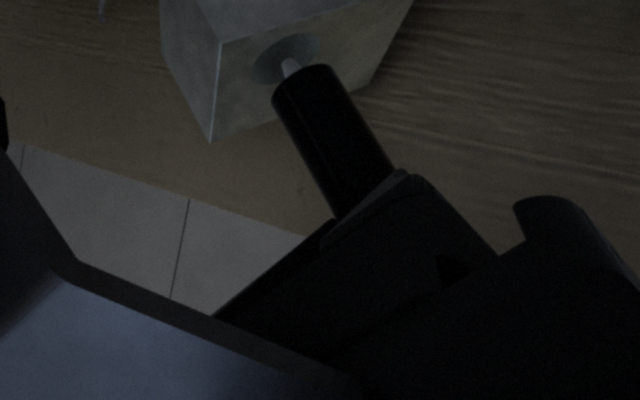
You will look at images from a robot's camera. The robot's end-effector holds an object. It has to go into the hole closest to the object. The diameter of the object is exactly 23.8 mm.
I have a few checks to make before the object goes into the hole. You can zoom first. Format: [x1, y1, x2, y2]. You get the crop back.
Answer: [160, 30, 390, 260]
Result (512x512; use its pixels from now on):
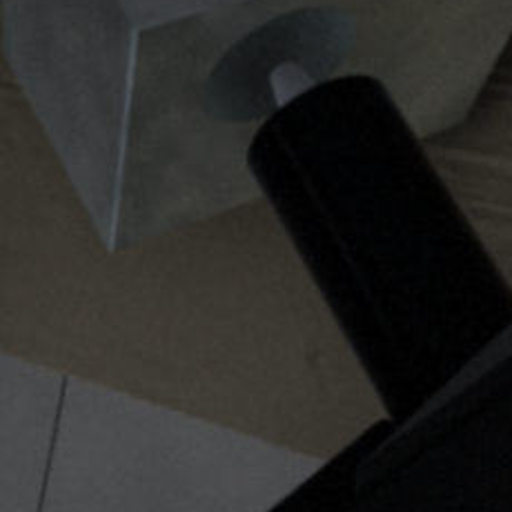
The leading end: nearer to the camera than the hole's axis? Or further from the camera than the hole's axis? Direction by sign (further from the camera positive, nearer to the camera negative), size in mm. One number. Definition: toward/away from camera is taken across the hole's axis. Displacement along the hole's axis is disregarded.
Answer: -0.2
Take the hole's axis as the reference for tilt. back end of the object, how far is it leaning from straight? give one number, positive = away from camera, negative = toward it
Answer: -5°
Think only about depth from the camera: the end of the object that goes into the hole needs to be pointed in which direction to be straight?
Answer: Toward the camera
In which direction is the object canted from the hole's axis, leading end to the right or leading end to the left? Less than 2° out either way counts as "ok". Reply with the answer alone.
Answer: ok
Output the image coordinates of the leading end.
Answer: [283, 72]
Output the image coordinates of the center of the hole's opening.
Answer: [279, 66]
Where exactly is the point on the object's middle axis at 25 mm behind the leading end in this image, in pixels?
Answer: [359, 199]
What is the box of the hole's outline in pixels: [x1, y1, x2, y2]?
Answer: [201, 5, 355, 123]
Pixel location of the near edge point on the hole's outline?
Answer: [256, 28]
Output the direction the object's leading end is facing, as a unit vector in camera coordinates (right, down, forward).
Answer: [-0.47, -0.83, 0.32]
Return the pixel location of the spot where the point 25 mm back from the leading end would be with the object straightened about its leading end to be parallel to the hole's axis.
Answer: [363, 204]
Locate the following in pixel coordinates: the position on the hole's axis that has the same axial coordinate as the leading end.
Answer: [283, 72]
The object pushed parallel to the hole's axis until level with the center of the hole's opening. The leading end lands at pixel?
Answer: [279, 66]
